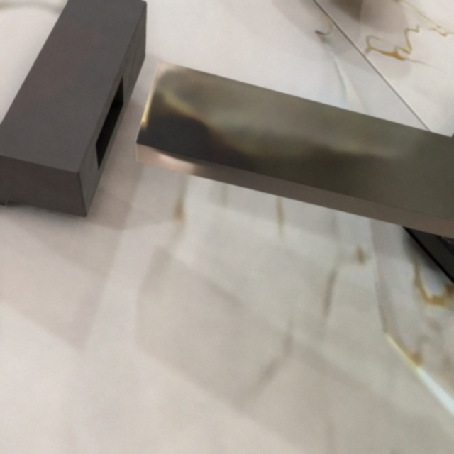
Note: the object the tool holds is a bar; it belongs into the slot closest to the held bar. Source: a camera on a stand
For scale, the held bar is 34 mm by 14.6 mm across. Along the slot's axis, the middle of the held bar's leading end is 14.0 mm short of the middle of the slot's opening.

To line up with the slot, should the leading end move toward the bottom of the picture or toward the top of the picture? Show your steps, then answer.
Leading end at (147, 111), slot at (110, 122)
Gap along the axis ≈ 14.0 mm
Pushed straight in, it lands at (108, 101)
Its miss has a component of 19.4 px toward the top of the picture
Scale that way ≈ 2.78 px/mm
Offset = 19.4 / 2.78 = 7.0 mm
So: Down
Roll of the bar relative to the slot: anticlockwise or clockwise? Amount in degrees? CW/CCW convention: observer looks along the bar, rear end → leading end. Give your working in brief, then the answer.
Across its leading end, its midline runs from (135, 152) to (158, 72)
Matched to the slot, that would run from (135, 147) to (158, 78)
So it's rolled about 11° anticlockwise
So: Anticlockwise, 11°
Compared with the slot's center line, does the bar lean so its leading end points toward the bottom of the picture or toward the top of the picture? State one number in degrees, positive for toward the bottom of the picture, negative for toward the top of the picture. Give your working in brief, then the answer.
Leading end at (147, 111)
50 mm back along its center line: (281, 145)
If it were straight, that would be at (282, 144)
The difference has a component of 1.2 px toward the bottom of the picture
At about 2.79 px/mm, that's 1.2 / 2.79 = 0.4 mm
Its rear end leans asin(0.4 / 50) = 0° that way
So: 0
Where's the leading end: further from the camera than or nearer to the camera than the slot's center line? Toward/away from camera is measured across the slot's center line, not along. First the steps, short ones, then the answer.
Leading end at (147, 111), slot at (110, 122)
Gap along the axis ≈ 14.0 mm
Pushed straight in, it lands at (108, 101)
Its miss has a component of 6.0 px nearer to the camera
Scale that way ≈ 0.61 px/mm
Offset = 6.0 / 0.61 = 9.8 mm
So: Nearer
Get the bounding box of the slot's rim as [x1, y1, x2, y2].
[95, 74, 123, 170]
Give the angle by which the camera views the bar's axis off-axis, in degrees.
83°
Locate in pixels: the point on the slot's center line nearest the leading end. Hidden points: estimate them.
(147, 130)
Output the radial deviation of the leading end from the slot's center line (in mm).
12.1 mm
